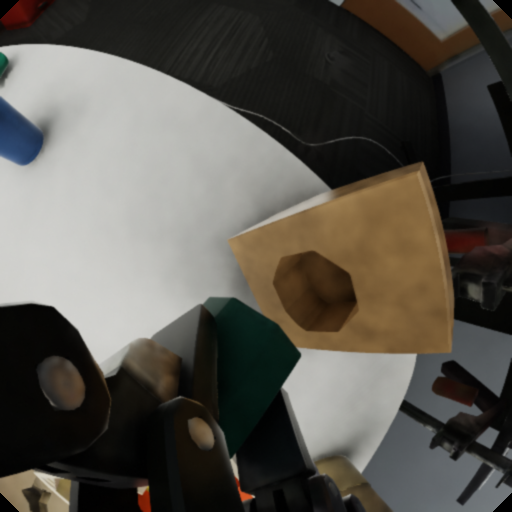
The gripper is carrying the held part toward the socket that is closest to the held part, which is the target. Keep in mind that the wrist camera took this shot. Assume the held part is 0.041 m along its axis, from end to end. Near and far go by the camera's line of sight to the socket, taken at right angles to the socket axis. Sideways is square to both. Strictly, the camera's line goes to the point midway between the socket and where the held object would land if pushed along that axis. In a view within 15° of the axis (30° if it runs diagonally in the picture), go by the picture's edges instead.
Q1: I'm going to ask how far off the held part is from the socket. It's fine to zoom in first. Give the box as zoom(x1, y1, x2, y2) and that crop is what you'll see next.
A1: zoom(160, 170, 420, 430)
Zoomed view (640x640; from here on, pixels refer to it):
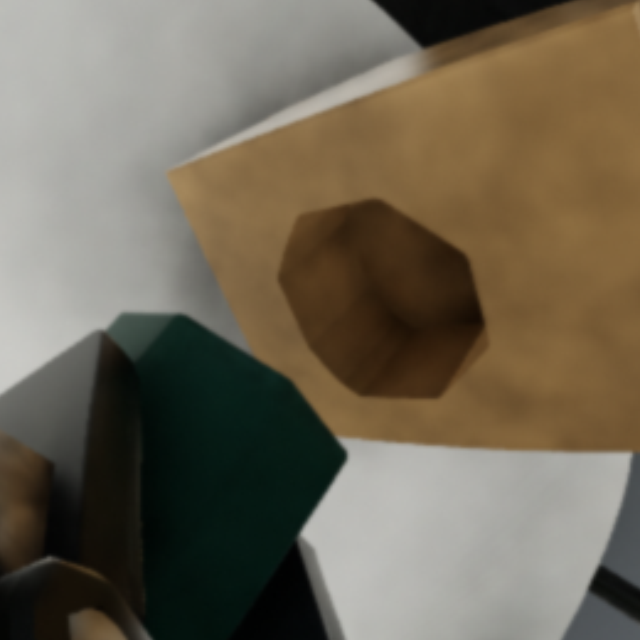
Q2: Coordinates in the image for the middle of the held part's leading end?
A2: (234, 400)
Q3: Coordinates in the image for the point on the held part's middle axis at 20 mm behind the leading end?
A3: (152, 507)
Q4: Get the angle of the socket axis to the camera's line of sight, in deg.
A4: 45°
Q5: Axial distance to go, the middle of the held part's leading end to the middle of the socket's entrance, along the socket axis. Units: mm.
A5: 28.9 mm
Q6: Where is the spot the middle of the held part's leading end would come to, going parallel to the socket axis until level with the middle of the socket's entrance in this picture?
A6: (338, 301)
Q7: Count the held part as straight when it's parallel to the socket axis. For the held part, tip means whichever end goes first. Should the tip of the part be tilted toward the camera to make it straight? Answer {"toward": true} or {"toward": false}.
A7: {"toward": false}
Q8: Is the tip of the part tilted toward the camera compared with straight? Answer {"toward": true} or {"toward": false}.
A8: {"toward": true}
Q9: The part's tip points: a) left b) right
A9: a
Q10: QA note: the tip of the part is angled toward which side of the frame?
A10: Left
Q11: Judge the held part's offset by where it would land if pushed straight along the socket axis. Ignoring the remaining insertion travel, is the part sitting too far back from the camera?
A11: Yes.
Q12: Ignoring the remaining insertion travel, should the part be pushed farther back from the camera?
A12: No.
